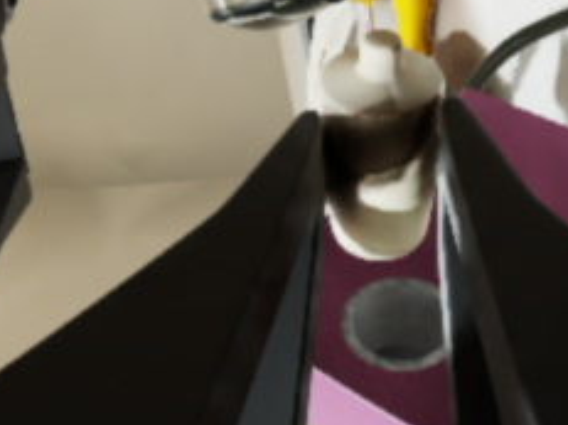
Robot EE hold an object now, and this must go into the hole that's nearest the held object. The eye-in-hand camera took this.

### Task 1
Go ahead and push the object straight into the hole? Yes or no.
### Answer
No. Shift the object 4.5 mm right and 2.0 mm farther from the camera. Then push it straight in.
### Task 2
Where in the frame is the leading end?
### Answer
(379, 228)
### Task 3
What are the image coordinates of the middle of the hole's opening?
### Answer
(401, 322)
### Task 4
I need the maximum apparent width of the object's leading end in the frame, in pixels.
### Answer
95 px
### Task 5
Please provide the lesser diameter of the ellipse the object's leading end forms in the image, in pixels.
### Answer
68 px
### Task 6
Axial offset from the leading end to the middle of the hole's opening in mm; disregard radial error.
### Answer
30.4 mm
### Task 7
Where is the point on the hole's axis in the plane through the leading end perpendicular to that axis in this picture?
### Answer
(406, 220)
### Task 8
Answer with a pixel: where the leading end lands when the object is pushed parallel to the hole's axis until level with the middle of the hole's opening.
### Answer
(378, 329)
